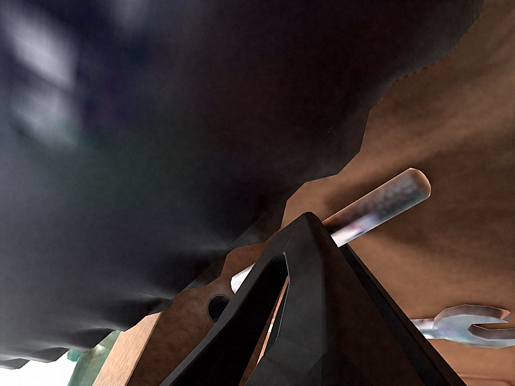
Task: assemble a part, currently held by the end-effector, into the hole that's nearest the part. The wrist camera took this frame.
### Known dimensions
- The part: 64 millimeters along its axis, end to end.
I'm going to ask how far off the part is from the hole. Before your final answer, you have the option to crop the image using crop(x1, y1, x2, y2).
crop(170, 240, 280, 350)
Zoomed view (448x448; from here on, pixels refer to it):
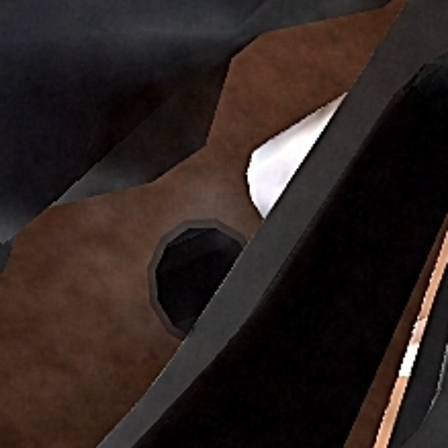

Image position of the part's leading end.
[280, 193]

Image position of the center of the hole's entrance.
[206, 282]

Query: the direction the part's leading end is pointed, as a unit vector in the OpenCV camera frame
[-0.64, 0.48, 0.61]

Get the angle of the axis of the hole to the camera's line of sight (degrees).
27°

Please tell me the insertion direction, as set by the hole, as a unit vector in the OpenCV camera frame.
[-0.49, 0.36, 0.79]

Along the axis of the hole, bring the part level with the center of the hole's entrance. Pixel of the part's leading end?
[245, 208]

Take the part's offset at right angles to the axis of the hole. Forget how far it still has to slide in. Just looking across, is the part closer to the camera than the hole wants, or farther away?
farther away

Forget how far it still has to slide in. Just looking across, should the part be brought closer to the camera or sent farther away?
closer

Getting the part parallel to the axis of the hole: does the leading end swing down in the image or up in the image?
Up

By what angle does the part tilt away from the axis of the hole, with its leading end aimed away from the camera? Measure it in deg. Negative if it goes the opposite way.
-14
